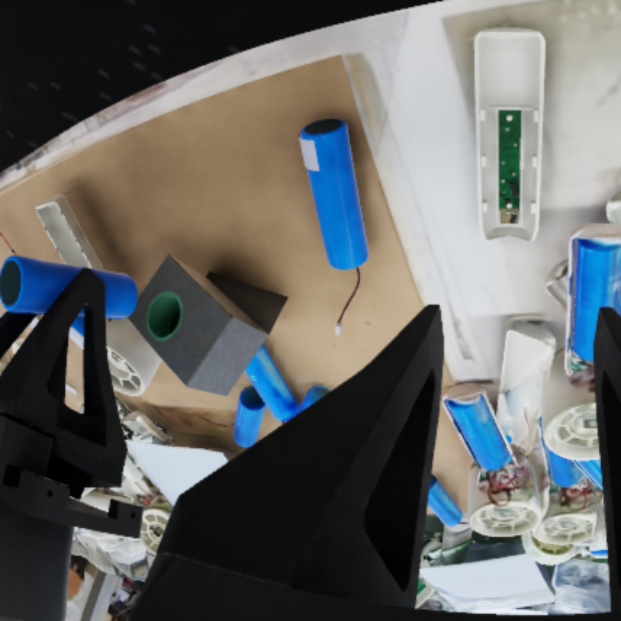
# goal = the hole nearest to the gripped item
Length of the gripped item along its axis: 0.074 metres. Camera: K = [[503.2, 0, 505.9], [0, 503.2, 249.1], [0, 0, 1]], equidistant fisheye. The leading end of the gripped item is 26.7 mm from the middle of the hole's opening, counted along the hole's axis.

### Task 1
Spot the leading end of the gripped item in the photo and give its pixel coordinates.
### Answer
[124, 296]

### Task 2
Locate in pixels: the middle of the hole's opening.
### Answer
[164, 316]

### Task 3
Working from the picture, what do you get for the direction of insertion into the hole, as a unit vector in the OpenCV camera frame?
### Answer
[0.02, 0.36, 0.93]

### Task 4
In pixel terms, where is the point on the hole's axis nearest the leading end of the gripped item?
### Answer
[133, 301]

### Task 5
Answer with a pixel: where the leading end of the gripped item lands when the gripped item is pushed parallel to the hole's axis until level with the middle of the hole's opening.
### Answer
[154, 310]

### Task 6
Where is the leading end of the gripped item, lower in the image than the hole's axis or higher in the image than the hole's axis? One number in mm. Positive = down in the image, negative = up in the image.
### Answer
-0.5

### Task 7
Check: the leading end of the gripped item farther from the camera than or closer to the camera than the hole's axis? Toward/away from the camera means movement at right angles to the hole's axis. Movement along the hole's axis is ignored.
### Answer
farther

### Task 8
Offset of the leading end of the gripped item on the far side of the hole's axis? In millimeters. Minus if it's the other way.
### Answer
+7.9

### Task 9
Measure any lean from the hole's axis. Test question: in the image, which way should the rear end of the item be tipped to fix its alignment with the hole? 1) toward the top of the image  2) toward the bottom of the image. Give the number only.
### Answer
1

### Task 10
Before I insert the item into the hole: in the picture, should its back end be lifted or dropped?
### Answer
Lifted

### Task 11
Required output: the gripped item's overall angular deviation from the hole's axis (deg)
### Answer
13°
